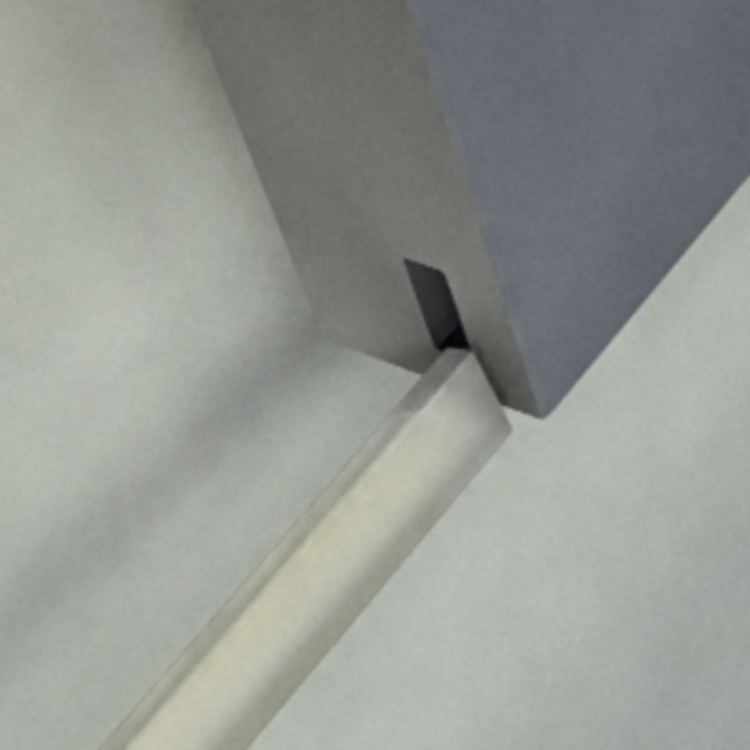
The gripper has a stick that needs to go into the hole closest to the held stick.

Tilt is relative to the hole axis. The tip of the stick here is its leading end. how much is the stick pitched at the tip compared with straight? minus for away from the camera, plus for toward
-3.7°
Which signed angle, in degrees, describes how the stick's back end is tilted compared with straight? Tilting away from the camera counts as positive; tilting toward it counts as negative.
-3.7°
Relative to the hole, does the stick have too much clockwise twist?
No.
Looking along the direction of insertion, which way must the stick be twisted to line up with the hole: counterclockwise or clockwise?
clockwise
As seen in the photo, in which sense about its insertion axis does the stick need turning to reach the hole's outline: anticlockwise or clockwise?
clockwise
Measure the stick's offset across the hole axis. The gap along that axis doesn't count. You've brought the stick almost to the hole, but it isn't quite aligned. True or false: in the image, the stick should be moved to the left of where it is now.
True
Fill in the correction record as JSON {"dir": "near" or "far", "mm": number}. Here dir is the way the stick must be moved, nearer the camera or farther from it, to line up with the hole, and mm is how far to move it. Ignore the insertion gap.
{"dir": "near", "mm": 2.2}
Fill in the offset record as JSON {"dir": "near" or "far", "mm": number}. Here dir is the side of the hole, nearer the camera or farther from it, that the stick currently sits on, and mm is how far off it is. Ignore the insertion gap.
{"dir": "far", "mm": 2.2}
